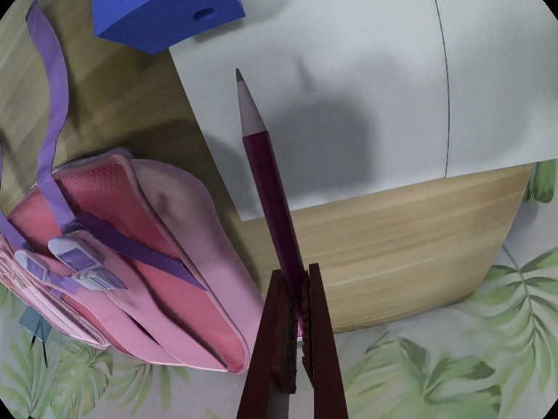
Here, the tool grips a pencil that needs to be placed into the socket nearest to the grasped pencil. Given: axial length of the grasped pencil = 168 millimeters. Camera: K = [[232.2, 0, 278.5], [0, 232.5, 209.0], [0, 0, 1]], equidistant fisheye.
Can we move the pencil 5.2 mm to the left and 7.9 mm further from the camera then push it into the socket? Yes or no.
Yes. It's already straight, so go ahead.
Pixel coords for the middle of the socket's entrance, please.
(205, 14)
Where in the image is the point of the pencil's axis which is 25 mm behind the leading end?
(258, 145)
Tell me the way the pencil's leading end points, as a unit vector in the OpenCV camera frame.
[-0.25, -0.90, -0.35]
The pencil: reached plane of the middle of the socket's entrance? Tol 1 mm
no
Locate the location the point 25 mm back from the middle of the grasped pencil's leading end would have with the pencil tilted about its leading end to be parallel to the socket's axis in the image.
(258, 145)
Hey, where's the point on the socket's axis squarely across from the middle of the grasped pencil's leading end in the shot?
(222, 78)
